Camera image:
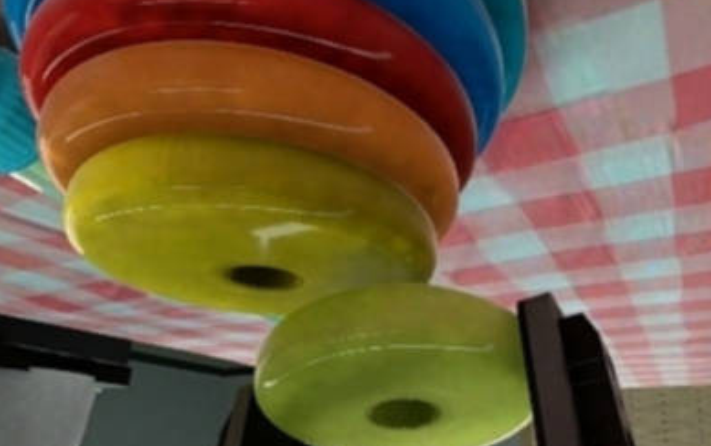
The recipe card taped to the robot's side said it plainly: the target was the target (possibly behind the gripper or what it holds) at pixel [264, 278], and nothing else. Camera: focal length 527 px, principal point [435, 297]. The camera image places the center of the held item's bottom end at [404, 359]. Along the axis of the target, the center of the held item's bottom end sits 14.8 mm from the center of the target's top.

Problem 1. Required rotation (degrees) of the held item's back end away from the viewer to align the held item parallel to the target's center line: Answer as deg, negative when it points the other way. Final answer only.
+20

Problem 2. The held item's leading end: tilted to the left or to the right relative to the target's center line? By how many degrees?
right, 1°

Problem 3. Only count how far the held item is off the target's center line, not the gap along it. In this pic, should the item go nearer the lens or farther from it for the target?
Nearer

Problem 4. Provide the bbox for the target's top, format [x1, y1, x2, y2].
[73, 202, 426, 319]

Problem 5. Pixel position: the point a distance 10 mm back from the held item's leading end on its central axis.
[403, 397]

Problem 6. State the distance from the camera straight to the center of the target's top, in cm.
12.3 cm

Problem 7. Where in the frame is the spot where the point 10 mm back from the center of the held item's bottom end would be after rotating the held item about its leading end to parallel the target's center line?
[402, 401]

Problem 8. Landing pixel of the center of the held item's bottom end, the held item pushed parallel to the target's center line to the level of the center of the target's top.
[405, 300]
